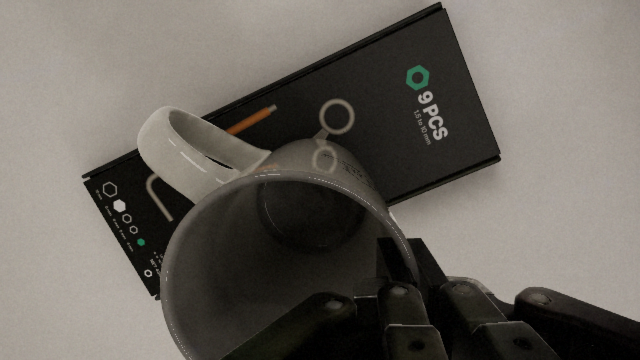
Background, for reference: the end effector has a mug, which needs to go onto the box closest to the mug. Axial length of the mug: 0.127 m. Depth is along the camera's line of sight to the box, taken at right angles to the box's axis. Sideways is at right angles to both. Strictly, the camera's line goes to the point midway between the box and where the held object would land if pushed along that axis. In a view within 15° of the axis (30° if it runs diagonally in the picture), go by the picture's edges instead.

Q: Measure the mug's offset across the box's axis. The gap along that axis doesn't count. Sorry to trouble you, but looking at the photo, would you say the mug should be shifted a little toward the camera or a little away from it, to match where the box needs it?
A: toward

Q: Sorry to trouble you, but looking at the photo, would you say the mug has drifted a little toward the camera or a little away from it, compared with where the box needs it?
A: away

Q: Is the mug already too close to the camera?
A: No

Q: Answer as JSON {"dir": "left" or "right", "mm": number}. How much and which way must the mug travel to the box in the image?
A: {"dir": "left", "mm": 23}

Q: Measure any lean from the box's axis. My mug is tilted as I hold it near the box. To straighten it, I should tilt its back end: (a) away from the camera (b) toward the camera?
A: a
